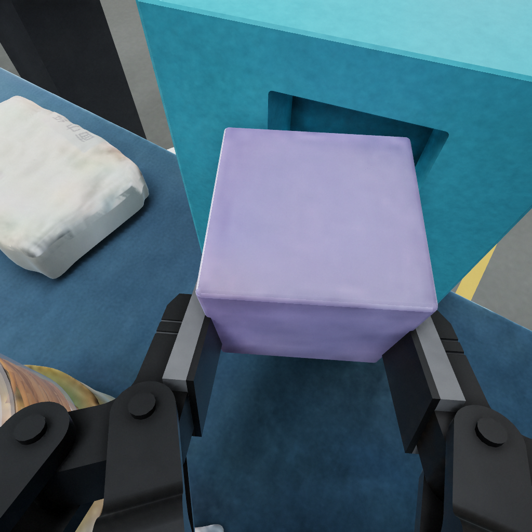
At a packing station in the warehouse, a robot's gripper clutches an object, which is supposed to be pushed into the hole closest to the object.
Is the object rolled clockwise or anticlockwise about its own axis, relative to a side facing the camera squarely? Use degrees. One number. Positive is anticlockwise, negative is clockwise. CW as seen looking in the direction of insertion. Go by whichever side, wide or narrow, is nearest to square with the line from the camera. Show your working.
Across its leading end, its midline runs from [232, 184] to [384, 192]
Square to the camera, that would run from [232, 188] to [385, 188]
So it's rolled about 4° clockwise
So: -4
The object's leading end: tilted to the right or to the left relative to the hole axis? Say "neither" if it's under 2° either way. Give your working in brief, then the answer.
Leading end at [307, 188]
50 mm back along its center line: [303, 335]
If it were straight, that would be at [253, 321]
The difference has a component of 52.3 px to the right
At about 3.74 px/mm, that's 52.3 / 3.74 = 14.0 mm
Its back end leans asin(14.0 / 50) = 16° that way, so its leading end points to the left
So: Left
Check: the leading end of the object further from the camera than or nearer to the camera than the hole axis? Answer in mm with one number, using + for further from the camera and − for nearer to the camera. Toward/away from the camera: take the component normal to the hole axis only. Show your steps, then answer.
Leading end at [307, 188], hole at [339, 176]
Gap along the axis ≈ 8.8 mm
Pushed straight in, it lands at [315, 170]
Its miss has a component of 3.0 px further from the camera
Scale that way ≈ 2.16 px/mm
Offset = 3.0 / 2.16 = 1.4 mm
So: 1.4
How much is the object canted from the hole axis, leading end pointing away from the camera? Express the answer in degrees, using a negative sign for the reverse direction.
-2
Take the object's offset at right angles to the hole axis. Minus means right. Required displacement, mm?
-8.3 mm
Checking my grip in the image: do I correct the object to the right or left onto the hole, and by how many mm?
Right, 8.3 mm
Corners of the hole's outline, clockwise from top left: [268, 89], [450, 132], [392, 240], [266, 204]
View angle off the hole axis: 45°
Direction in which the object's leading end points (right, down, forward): [0.07, -0.89, 0.45]
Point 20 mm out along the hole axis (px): [323, 220]
